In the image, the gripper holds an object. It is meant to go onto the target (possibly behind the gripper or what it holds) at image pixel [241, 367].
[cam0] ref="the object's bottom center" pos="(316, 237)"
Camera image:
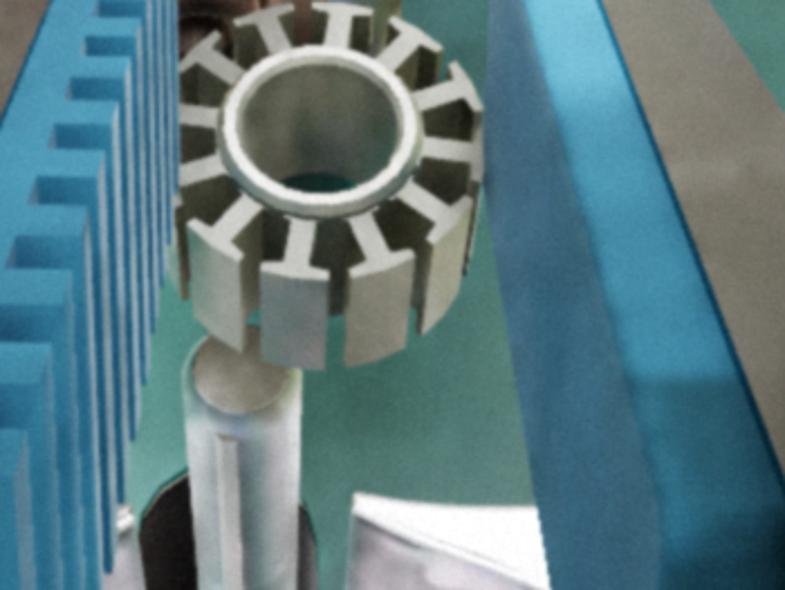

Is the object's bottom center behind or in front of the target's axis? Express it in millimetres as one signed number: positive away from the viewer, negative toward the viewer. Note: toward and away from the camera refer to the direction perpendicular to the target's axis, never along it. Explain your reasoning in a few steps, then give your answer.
Bottom at (316, 237), target at (241, 367)
Gap along the axis ≈ 11.4 mm
Pushed straight on, it lands at (313, 337)
Its miss has a component of 30.0 px away from the viewer
Scale that way ≈ 14.58 px/mm
Offset = 30.0 / 14.58 = 2.1 mm
Answer: 2.1
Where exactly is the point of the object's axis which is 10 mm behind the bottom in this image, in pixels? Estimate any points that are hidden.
(319, 137)
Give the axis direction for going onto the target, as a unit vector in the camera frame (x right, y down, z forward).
[0.00, 0.65, 0.76]
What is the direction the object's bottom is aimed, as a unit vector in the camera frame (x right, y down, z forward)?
[0.00, 0.63, 0.78]
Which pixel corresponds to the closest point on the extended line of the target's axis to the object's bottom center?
(239, 268)
